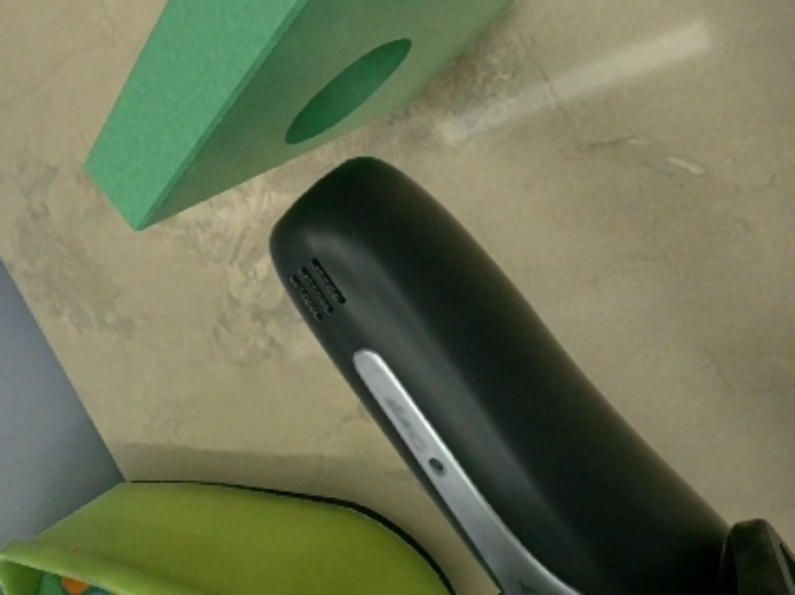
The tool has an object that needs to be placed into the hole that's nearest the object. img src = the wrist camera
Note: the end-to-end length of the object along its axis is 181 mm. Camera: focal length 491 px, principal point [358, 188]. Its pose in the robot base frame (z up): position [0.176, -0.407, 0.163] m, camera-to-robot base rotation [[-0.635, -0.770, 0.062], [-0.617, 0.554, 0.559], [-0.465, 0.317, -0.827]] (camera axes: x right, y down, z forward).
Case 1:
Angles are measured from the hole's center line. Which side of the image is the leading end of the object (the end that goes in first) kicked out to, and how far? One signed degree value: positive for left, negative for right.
2°
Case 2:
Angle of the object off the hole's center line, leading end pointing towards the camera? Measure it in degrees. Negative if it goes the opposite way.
1
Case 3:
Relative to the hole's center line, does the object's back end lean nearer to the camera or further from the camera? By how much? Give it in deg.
1° further
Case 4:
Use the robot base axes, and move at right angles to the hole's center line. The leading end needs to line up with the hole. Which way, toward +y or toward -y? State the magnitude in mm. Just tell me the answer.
9.1 mm -y
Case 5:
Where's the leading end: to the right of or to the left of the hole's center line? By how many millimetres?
17.5 mm left
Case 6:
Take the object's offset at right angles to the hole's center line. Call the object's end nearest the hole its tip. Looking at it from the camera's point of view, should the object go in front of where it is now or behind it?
behind
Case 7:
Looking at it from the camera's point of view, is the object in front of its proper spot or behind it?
front
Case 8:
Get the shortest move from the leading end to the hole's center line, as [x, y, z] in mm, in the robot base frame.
[0.0, -9.1, -18.2]
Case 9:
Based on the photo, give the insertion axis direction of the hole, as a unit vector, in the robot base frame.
[1.00, 0.00, 0.00]
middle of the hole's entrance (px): [349, 93]
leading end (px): [311, 188]
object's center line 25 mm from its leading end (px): [400, 290]
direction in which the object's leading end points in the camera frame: [-0.66, -0.75, 0.05]
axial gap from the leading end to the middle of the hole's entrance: 11.4 mm
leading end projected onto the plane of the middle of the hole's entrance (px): [273, 141]
